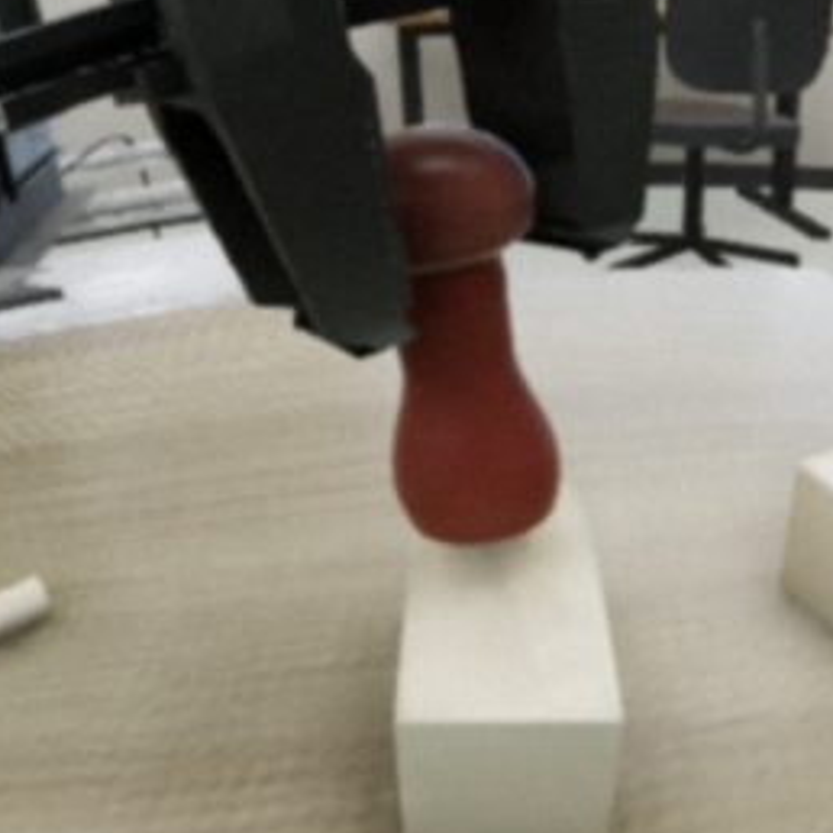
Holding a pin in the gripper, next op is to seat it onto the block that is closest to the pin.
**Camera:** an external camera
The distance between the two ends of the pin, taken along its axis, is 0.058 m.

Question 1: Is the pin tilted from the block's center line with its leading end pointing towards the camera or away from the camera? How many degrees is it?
towards, 1°
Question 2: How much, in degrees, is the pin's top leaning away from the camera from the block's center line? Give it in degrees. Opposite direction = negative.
1
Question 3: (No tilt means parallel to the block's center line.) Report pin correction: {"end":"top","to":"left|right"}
{"end":"top","to":"right"}
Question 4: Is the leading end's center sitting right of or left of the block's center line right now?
left
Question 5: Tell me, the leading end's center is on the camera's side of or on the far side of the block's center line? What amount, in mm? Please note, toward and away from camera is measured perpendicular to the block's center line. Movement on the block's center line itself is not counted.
far side, 9 mm
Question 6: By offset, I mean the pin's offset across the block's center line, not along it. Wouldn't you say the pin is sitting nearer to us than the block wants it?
No
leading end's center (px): [482, 507]
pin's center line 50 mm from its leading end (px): [425, 184]
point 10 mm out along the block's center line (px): [503, 525]
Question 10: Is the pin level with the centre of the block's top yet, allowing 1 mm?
no
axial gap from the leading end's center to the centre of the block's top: 8 mm
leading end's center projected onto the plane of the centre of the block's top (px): [483, 548]
